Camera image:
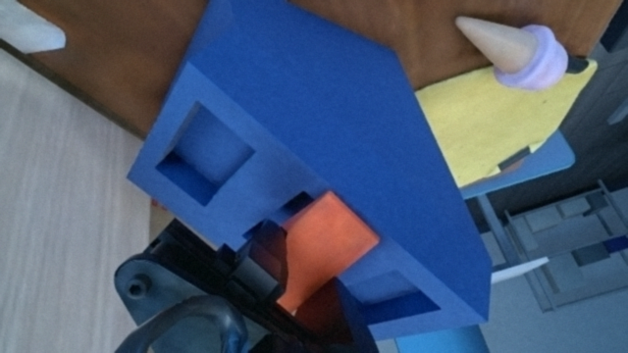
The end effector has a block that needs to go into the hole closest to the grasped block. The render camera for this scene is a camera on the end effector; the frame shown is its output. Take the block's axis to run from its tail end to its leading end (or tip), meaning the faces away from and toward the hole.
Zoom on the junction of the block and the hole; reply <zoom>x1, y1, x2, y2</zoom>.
<zoom>190, 73, 470, 353</zoom>
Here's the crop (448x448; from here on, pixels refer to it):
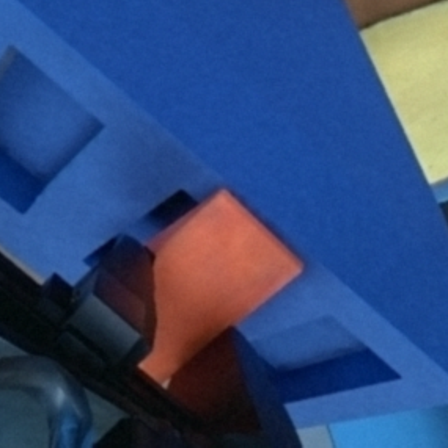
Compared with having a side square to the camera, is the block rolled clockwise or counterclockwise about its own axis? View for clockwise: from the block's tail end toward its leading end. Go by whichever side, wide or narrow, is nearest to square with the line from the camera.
Clockwise
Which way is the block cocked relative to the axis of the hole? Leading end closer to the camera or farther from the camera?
Farther
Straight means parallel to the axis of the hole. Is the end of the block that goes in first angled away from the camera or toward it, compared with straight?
away
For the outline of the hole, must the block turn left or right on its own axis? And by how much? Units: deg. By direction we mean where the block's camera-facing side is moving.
0°
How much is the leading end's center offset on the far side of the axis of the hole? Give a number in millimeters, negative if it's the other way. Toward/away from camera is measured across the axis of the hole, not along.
-10.7
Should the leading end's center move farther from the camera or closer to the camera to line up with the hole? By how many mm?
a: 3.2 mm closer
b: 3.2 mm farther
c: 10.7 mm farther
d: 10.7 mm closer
c
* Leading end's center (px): x=196, y=267
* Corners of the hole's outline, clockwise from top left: x=81, y=260, x=181, y=188, x=268, y=261, x=153, y=316
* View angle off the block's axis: 51°
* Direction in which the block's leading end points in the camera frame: [0.35, -0.58, 0.73]
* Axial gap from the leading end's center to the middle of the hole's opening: 4.1 mm
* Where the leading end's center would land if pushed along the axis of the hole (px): x=201, y=256
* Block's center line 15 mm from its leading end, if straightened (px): x=175, y=311
